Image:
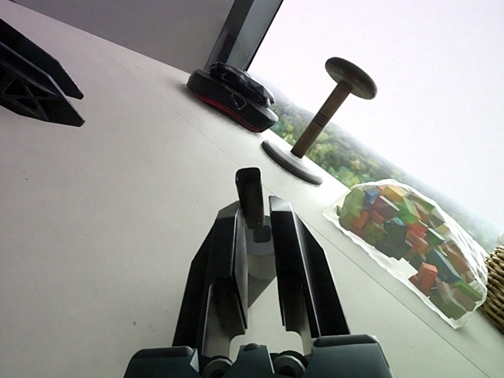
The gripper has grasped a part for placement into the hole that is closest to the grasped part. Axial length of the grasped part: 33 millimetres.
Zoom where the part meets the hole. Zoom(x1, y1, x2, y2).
zoom(200, 150, 320, 270)
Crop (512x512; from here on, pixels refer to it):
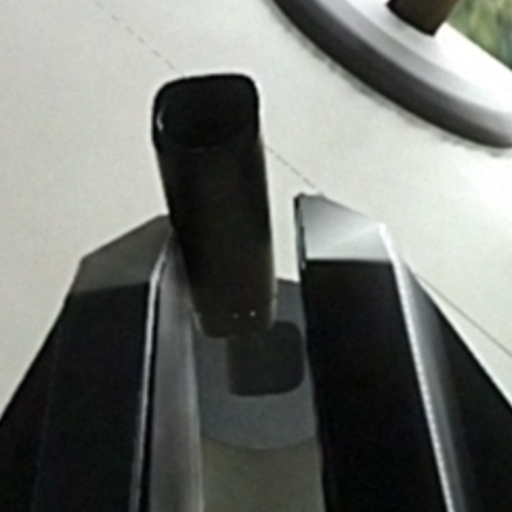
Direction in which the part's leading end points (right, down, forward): [0.09, 0.65, 0.75]
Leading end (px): [235, 304]
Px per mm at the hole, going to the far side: 6.5
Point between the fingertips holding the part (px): [225, 224]
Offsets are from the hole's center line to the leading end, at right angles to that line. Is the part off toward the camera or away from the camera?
toward the camera
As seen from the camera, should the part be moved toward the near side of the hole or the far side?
far
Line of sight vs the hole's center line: 31.4 degrees
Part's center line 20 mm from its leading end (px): [219, 198]
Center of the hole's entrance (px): [263, 357]
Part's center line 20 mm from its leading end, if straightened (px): [221, 196]
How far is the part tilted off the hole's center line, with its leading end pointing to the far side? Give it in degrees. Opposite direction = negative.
1.0
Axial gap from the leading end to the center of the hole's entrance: 17.2 mm
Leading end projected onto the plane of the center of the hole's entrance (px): [245, 378]
